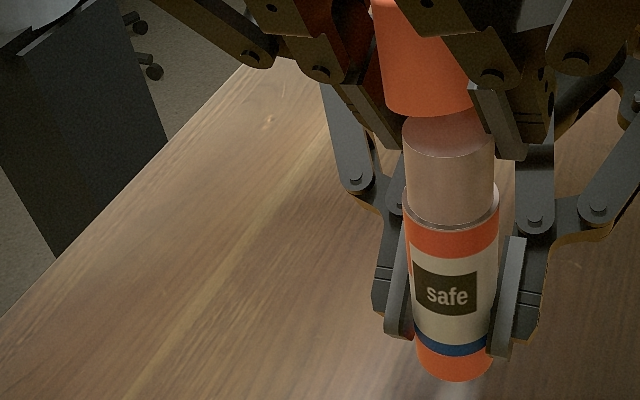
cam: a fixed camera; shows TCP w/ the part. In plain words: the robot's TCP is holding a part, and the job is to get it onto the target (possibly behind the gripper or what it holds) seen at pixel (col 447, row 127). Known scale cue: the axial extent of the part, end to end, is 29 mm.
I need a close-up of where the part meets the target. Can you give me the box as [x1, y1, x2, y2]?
[350, 20, 550, 220]
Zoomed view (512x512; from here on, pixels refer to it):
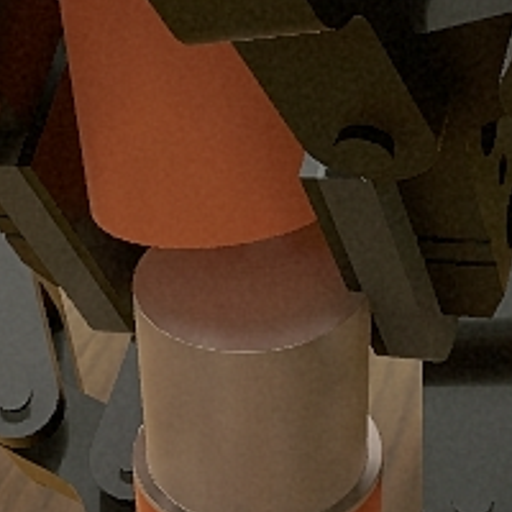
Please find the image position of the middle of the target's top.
(250, 276)
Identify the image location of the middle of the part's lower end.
(222, 190)
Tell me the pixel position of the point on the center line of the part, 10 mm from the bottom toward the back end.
(212, 96)
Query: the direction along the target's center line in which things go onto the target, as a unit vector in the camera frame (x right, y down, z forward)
[0.15, 0.73, 0.66]
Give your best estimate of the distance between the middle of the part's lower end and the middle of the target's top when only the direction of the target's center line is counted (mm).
6.5
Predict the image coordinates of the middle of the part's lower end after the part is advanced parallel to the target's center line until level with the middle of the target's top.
(225, 242)
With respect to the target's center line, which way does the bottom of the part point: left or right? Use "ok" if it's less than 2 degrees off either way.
right
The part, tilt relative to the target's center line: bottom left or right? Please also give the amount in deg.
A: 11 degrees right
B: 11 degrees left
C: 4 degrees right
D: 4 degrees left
C
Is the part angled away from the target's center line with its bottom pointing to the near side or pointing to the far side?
near side
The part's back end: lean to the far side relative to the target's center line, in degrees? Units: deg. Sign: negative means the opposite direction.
11
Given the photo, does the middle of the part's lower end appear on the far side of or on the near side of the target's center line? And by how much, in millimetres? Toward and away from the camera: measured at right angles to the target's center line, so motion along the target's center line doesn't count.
6.2 mm to the far side
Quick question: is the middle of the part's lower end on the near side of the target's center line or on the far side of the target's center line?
far side
